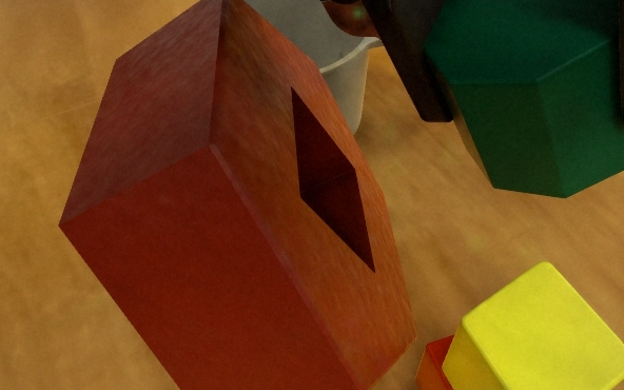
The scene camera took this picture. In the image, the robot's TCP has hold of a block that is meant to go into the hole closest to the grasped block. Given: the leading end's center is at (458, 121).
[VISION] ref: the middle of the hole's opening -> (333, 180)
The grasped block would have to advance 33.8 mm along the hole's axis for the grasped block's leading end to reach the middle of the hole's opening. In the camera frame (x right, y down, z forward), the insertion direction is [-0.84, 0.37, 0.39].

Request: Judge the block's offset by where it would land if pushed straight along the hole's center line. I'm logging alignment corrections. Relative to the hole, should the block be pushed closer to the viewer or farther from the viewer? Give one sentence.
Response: It should be pushed farther from the viewer.
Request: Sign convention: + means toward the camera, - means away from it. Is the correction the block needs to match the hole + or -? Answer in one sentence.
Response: The correction is -.
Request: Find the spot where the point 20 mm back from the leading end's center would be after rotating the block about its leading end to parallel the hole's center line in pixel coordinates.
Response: (552, 80)
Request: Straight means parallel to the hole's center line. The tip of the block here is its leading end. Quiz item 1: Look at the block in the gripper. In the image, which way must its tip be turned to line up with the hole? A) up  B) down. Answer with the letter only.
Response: A
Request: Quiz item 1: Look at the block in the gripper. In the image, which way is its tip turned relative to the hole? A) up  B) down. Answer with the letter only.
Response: B
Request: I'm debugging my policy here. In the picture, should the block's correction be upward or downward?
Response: Downward
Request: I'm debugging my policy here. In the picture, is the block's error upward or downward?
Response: Upward
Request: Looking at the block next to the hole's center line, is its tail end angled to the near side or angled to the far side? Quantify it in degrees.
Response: 6 deg to the far side
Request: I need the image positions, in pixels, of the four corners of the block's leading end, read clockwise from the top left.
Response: (415, 40), (451, 86), (496, 193), (463, 146)
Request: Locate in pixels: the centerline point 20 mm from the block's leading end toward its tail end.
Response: (545, 73)
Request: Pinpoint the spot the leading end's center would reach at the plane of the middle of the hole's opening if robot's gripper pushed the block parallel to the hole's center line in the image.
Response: (328, 179)
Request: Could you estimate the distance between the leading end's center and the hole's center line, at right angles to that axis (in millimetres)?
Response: 3.5
